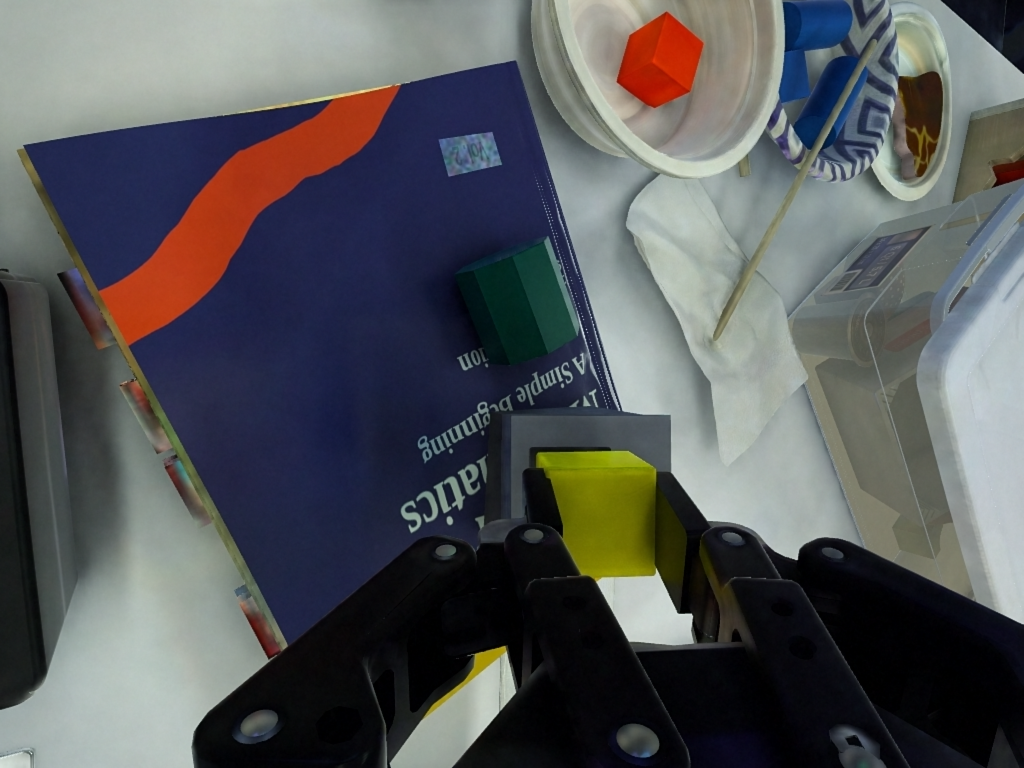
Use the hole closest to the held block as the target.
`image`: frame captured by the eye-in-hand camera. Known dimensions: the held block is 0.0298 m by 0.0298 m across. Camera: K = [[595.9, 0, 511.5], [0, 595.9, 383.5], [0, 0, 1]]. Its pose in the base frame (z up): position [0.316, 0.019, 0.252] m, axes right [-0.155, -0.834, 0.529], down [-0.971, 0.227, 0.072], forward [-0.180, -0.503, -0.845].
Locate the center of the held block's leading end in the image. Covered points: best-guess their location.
(583, 497)

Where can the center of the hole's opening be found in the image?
(570, 488)

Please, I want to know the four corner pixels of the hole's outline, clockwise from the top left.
(529, 446), (610, 446), (611, 529), (529, 531)

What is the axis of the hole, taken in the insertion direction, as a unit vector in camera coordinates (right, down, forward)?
[-0.12, 0.05, 0.99]

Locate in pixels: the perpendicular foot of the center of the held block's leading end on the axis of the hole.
(592, 500)

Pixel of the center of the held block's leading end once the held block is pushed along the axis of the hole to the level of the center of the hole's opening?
(562, 485)

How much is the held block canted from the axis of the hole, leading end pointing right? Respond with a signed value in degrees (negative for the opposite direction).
4

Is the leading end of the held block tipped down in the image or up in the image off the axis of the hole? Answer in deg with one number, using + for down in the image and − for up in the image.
-5

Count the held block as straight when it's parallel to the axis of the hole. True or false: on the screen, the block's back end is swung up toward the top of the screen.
False

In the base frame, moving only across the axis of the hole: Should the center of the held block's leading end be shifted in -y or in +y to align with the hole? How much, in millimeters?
-y, 2.4 mm

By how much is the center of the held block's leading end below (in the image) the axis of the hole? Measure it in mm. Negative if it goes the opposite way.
-1.0

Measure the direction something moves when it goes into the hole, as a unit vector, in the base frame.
[-0.21, -0.39, -0.90]

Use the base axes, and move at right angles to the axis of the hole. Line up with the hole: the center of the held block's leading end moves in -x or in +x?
-x

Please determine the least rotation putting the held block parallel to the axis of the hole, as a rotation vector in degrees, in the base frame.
[4, 4, -3]

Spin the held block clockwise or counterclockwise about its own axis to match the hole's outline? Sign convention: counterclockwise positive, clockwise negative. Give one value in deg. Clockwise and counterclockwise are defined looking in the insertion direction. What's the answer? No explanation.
-1
